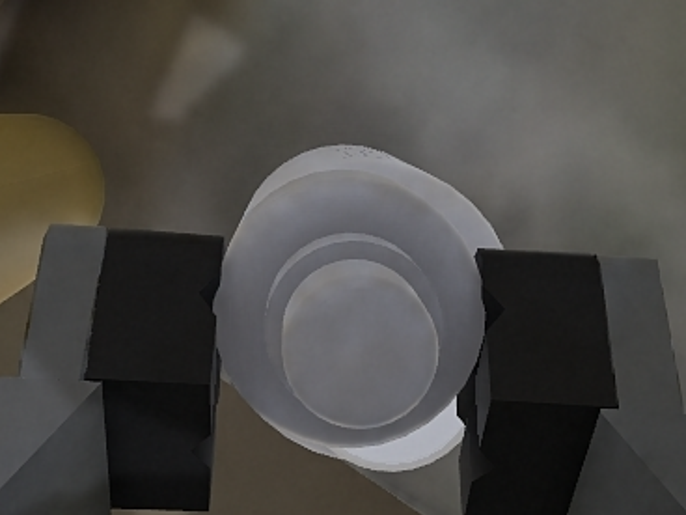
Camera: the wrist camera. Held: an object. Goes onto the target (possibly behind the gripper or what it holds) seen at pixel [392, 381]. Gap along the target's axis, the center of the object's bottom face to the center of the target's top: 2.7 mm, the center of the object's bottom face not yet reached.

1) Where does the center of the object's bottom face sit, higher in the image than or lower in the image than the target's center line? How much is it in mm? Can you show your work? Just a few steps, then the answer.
Leading end at [342, 292], target at [392, 381]
Gap along the axis ≈ 2.7 mm
Pushed straight on, it lands at [341, 288]
Its miss has a component of 93.0 px up in the image
Scale that way ≈ 10.96 px/mm
Offset = 93.0 / 10.96 = 8.5 mm
Answer: higher, 8.5 mm
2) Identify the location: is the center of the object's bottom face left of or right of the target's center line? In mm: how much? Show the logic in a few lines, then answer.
Leading end at [342, 292], target at [392, 381]
Gap along the axis ≈ 2.7 mm
Pushed straight on, it lands at [341, 288]
Its miss has a component of 51.4 px left
Scale that way ≈ 11.03 px/mm
Offset = 51.4 / 11.03 = 4.7 mm
Answer: left, 4.7 mm
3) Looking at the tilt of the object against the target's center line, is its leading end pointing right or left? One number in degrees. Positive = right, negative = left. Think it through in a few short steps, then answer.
Leading end at [342, 292]
30 mm back along its center line: [358, 344]
If it were straight, that would be at [356, 342]
The difference has a component of 1.4 px right
At about 14.34 px/mm, that's 1.4 / 14.34 = 0.1 mm
Its tail end leans asin(0.1 / 30) = 0° that way
Answer: 0
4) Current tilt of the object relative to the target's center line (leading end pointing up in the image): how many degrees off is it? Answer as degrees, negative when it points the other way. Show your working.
Leading end at [342, 292]
30 mm back along its center line: [358, 344]
If it were straight, that would be at [356, 342]
The difference has a component of 2.0 px down in the image
At about 14.24 px/mm, that's 2.0 / 14.24 = 0.1 mm
Its tail end leans asin(0.1 / 30) = 0° that way
Answer: 0
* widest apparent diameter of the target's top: 180 px
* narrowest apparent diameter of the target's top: 176 px
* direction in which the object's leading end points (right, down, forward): [0.01, -0.07, 1.00]
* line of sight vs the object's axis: 7°
